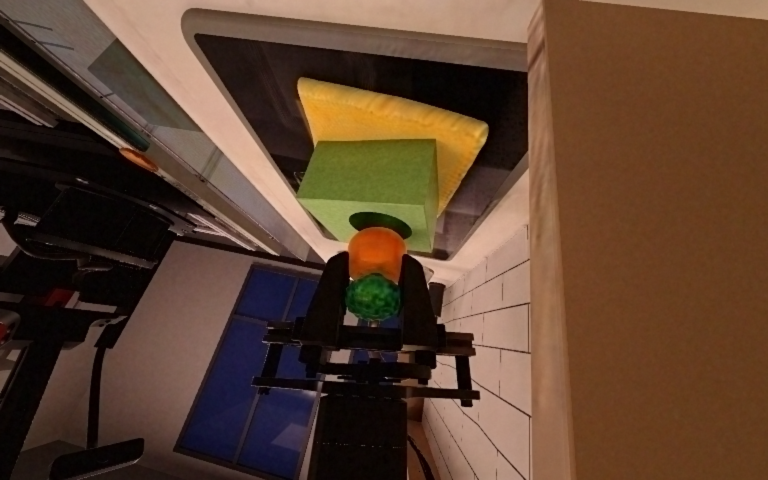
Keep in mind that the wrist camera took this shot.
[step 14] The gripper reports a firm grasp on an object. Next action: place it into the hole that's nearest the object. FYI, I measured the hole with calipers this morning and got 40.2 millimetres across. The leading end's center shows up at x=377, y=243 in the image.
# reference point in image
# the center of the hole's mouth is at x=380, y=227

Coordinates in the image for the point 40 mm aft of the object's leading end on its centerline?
x=374, y=301
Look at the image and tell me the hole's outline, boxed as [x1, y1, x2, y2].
[348, 211, 411, 240]
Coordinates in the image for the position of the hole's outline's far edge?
x=377, y=238
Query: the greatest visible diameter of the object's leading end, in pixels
52 px
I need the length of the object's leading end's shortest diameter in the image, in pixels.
33 px
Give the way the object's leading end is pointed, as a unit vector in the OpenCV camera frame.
[0.03, -0.76, 0.65]
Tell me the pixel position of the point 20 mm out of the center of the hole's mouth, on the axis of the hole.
x=373, y=257
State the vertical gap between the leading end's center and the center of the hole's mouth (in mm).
8.2 mm
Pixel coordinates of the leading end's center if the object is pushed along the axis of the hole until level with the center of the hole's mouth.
x=380, y=232
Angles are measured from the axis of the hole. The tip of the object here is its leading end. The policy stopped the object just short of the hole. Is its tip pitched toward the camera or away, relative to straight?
Its tip is pitched away from the camera.
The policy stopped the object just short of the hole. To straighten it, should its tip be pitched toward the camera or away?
Its tip should be pitched toward the camera.
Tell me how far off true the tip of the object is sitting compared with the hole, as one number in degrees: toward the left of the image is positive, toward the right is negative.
7°
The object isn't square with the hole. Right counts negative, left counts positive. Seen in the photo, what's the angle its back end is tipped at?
-7°
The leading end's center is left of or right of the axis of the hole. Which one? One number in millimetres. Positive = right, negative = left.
+0.8
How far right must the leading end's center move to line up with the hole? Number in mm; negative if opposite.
-0.8
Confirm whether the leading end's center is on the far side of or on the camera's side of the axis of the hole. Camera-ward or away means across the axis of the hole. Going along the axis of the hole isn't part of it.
far side
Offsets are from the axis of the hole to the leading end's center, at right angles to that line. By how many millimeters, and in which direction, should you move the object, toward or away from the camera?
7.2 mm toward the camera
